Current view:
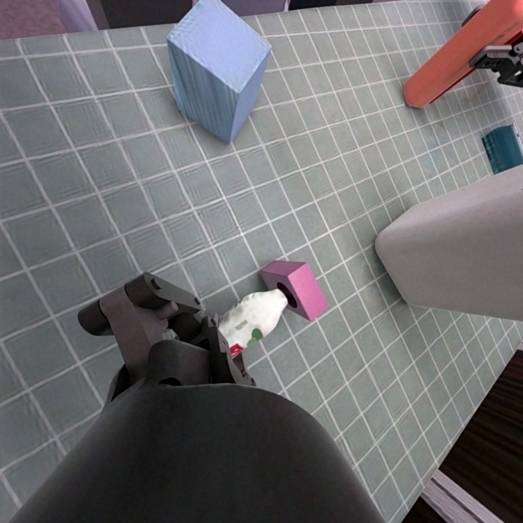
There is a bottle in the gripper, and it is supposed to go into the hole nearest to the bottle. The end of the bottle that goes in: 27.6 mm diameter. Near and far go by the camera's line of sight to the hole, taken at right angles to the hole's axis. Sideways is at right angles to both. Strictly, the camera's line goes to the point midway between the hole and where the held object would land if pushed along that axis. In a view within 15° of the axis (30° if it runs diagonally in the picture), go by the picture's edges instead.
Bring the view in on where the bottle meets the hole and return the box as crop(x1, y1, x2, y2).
crop(210, 270, 310, 370)
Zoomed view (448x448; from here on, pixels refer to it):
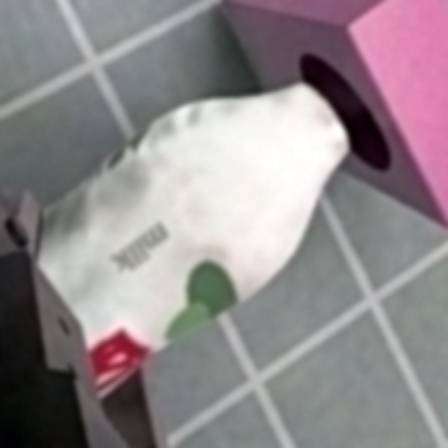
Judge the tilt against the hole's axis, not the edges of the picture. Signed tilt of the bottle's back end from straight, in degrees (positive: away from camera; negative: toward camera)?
+4°
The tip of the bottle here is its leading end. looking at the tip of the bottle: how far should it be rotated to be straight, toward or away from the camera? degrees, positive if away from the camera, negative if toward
+4°
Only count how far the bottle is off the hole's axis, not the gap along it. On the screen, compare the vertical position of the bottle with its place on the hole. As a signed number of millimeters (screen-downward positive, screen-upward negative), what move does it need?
+1.6 mm
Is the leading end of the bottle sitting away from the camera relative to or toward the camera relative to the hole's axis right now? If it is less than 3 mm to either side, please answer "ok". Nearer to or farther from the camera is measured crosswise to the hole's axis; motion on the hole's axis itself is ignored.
toward
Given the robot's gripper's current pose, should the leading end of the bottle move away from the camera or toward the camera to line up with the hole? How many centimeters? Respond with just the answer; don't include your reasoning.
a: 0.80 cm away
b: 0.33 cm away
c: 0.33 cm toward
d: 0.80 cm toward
a
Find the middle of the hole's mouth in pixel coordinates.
[343, 112]
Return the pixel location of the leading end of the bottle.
[325, 115]
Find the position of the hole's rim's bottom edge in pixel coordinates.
[386, 171]
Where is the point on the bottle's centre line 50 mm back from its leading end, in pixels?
[126, 260]
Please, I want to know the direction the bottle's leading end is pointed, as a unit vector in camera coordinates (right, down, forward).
[0.82, -0.53, 0.23]
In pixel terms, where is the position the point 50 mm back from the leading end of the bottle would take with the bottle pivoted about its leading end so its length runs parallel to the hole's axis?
[127, 262]
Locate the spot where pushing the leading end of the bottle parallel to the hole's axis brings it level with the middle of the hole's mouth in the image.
[347, 99]
